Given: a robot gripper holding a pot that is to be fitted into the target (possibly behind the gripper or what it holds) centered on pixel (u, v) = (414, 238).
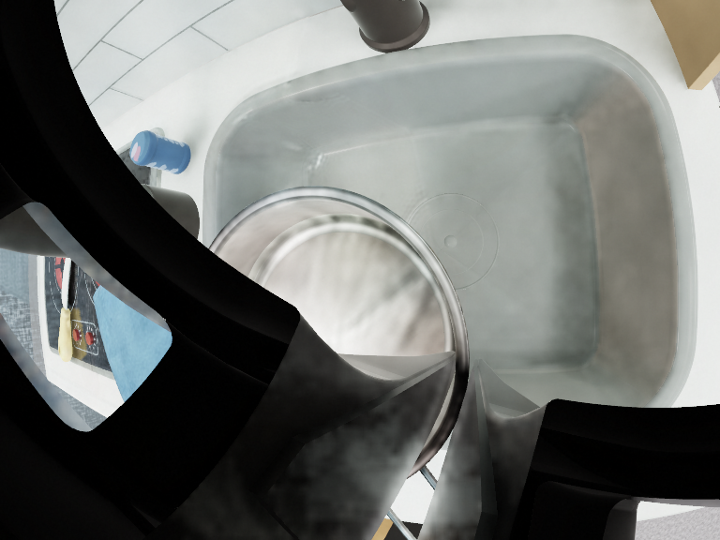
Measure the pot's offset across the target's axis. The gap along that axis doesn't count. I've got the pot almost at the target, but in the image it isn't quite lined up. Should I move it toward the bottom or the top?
top
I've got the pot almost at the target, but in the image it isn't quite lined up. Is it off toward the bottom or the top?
bottom
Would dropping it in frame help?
No
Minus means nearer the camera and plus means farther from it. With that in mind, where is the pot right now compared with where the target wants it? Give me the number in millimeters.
+26.9 mm
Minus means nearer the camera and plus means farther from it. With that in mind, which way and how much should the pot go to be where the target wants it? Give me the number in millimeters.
-26.9 mm
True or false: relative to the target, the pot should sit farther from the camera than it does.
False
